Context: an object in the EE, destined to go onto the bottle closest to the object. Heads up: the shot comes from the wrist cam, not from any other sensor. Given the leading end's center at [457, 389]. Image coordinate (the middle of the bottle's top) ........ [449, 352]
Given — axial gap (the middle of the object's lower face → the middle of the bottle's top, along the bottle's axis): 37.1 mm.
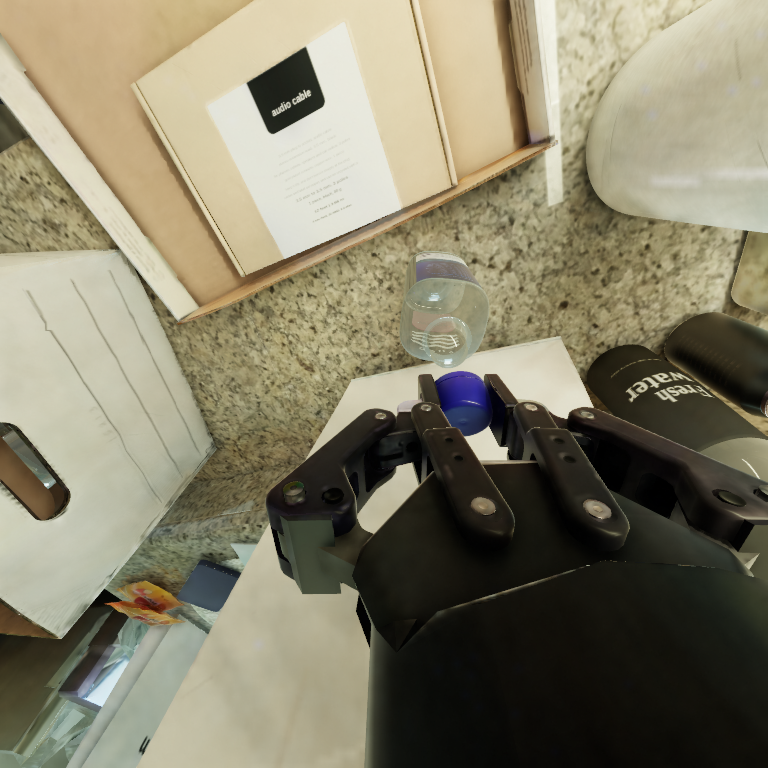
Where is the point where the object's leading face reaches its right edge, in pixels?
[484, 384]
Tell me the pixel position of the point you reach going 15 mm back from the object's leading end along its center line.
[461, 411]
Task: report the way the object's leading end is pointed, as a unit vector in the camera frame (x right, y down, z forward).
[0.02, -0.72, 0.69]
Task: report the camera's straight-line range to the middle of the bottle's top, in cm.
20.2 cm
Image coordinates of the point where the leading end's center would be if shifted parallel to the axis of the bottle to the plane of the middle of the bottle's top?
[450, 357]
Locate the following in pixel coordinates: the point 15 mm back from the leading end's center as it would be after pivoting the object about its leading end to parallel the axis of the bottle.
[460, 405]
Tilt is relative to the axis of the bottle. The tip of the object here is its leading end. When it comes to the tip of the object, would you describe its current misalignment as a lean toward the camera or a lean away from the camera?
Toward
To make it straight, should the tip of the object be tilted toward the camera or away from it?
The tip should be tilted 14° away from the camera.
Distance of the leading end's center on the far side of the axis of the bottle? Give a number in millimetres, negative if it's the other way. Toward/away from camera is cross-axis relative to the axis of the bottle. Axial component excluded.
3.7
